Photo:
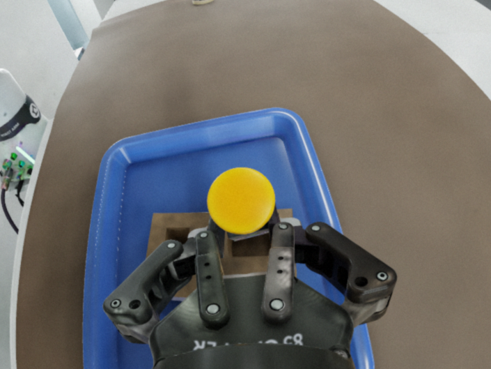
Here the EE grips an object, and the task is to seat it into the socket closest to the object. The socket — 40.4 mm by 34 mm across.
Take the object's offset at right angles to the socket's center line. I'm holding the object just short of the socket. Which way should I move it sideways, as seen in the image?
Left.
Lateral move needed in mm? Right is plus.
-4 mm
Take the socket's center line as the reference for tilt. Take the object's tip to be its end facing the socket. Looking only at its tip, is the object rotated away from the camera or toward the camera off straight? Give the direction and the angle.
Away from the camera, 15°
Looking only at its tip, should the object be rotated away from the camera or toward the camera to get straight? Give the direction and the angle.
Toward the camera, 15°
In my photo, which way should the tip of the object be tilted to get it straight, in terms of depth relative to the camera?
Toward the camera
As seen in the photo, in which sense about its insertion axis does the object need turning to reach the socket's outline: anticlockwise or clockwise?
clockwise
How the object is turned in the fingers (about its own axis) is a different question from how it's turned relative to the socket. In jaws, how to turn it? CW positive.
+8°
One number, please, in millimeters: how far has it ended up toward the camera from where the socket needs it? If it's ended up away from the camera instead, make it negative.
-5 mm
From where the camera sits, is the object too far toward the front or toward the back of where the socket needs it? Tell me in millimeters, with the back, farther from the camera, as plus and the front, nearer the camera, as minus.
+5 mm
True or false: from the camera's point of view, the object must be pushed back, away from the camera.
False
